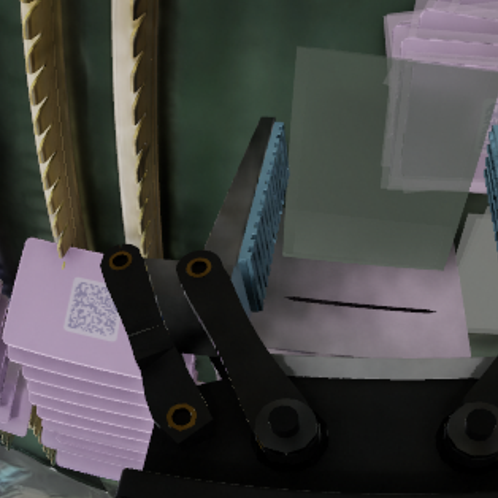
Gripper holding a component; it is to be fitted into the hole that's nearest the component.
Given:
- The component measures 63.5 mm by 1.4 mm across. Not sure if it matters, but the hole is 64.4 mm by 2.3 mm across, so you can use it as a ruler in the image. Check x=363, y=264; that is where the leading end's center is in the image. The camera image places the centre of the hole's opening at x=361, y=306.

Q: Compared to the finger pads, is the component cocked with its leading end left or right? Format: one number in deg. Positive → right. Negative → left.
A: -8
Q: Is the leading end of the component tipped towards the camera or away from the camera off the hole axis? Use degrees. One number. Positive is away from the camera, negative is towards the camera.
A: 2
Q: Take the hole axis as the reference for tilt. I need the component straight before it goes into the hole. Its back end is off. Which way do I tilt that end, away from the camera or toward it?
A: Away from the camera.
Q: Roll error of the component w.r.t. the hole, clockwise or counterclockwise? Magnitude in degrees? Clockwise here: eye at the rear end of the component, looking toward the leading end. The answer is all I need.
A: 0 deg
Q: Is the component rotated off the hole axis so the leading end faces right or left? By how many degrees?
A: 0 deg
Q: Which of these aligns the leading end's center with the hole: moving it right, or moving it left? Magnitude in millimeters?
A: right, 2 mm
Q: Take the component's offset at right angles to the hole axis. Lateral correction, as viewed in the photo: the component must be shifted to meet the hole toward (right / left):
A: Right
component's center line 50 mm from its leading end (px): x=382, y=166
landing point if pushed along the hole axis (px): x=355, y=304
